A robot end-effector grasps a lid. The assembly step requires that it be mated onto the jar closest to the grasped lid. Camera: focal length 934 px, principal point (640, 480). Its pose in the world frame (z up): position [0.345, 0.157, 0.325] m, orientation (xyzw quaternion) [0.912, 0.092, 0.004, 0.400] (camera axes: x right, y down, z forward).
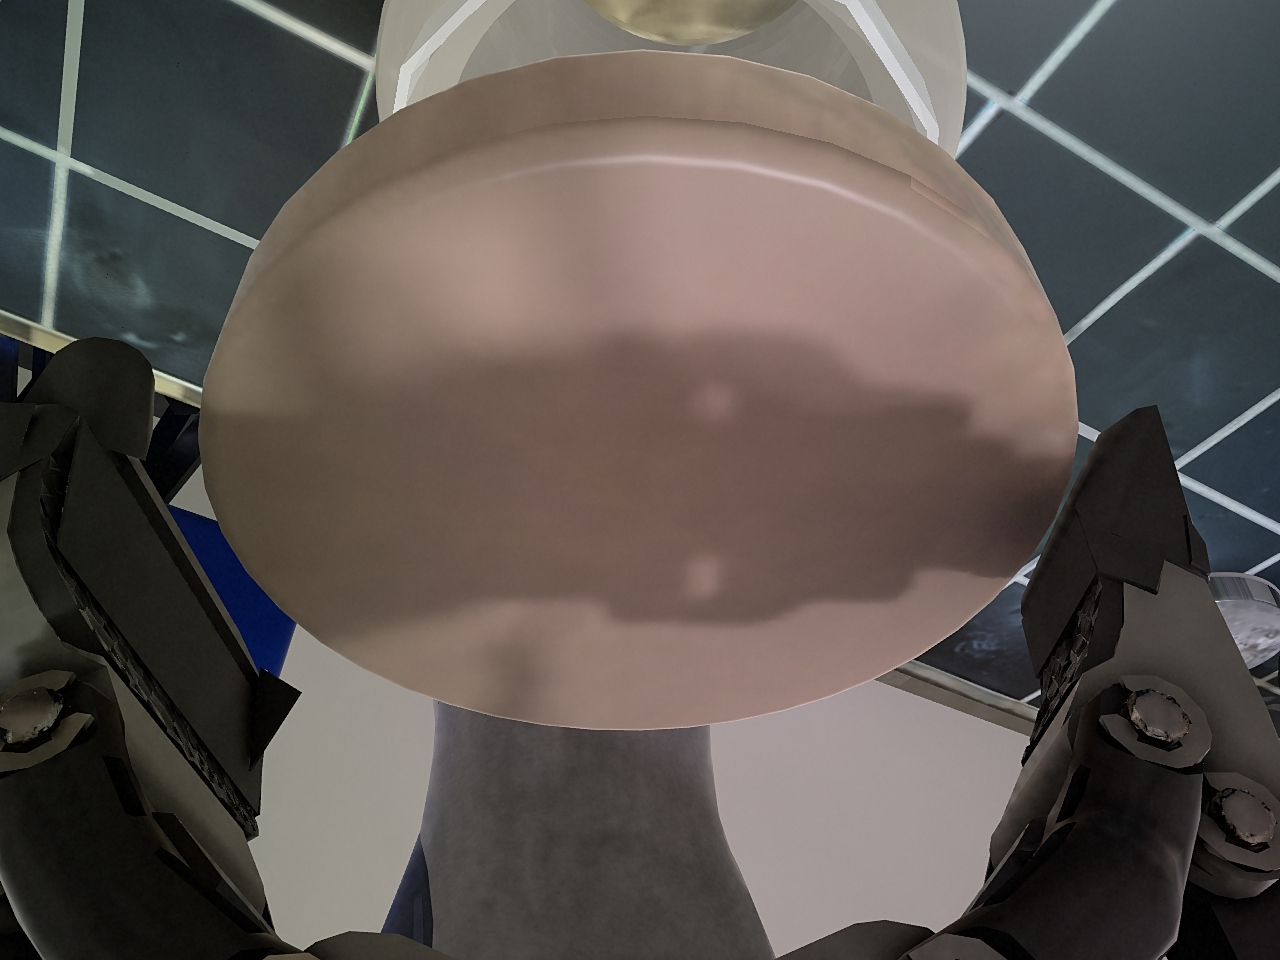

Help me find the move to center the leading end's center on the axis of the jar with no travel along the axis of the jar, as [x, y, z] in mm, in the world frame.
[-2.1, 17.2, 0.0]
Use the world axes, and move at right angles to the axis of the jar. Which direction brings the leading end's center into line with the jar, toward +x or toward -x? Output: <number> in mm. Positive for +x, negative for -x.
-2.1
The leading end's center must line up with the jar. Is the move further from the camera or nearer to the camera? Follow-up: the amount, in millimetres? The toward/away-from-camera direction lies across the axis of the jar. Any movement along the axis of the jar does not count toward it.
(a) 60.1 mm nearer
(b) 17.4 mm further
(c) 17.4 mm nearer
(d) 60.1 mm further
c
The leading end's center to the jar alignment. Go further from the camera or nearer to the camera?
Nearer
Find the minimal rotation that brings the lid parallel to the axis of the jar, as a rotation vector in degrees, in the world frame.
[1, -5, 0]
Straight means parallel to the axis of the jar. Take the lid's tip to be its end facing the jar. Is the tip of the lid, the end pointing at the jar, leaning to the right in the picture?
No
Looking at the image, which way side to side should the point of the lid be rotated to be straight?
Right
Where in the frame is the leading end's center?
(638, 434)
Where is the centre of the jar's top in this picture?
(655, 233)
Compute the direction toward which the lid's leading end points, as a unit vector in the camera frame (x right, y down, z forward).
[-0.03, -0.73, 0.68]
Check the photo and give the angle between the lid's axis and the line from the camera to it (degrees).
45 deg
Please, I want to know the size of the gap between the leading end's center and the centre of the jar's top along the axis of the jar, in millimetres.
23.1 mm
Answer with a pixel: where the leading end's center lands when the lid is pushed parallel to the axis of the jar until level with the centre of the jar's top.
(648, 330)
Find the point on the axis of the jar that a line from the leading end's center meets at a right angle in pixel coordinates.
(645, 335)
